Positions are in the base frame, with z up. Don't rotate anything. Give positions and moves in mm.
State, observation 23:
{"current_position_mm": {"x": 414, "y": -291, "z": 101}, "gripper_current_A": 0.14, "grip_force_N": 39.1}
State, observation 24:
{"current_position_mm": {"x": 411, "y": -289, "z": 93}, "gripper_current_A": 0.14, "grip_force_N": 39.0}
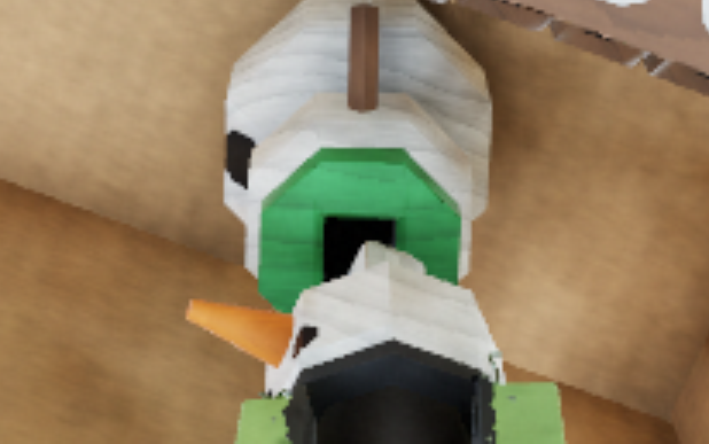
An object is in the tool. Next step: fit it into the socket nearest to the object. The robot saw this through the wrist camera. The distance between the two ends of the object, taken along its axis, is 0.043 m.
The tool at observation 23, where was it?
{"x": 414, "y": -291, "z": 101}
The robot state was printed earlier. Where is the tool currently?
{"x": 411, "y": -289, "z": 93}
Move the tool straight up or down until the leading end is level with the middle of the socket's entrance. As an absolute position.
{"x": 411, "y": -289, "z": 89}
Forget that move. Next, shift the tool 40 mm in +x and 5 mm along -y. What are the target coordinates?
{"x": 451, "y": -294, "z": 93}
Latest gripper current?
0.14 A
